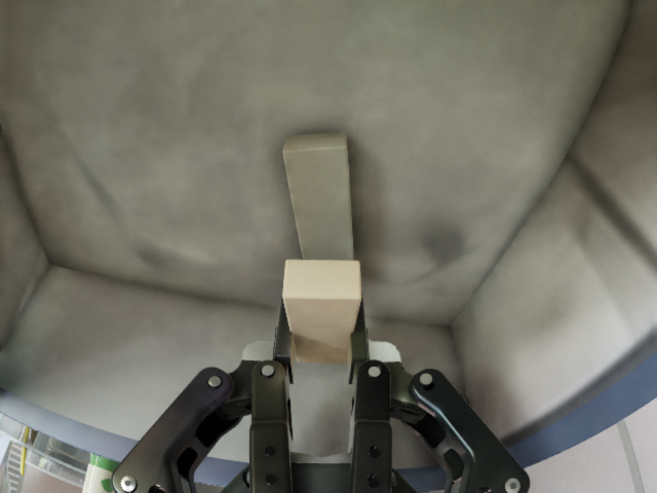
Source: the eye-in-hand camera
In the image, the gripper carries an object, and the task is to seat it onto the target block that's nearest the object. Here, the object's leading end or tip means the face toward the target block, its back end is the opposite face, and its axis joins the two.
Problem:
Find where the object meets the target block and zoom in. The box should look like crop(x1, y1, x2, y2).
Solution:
crop(100, 100, 460, 460)
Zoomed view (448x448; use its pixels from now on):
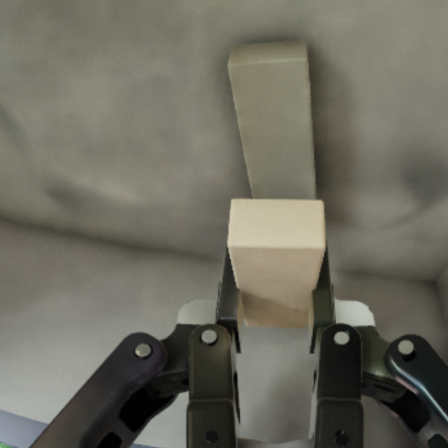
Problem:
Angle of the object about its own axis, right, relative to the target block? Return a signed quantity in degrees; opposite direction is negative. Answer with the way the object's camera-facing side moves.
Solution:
6.2
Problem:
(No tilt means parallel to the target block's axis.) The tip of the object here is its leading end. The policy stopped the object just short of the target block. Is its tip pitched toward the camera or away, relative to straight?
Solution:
Its tip is pitched toward the camera.
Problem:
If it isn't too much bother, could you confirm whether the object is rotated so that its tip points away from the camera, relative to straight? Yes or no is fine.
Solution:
No
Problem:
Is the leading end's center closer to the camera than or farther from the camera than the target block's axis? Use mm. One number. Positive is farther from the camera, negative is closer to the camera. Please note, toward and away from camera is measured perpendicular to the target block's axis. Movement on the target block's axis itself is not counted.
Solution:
22.1
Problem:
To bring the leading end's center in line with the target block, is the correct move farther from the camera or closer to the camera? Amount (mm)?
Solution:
Closer, 22.1 mm
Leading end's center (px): x=276, y=258
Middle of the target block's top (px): x=278, y=155
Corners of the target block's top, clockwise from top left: x=225, y=63, x=308, y=56, x=318, y=224, x=257, y=227
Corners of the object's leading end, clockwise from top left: x=231, y=197, x=324, y=198, x=305, y=295, x=247, y=294
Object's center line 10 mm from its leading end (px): x=276, y=285
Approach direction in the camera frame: [0.00, -0.68, 0.74]
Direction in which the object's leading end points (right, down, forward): [0.01, -0.81, 0.58]
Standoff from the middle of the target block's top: 28.2 mm
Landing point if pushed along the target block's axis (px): x=277, y=200
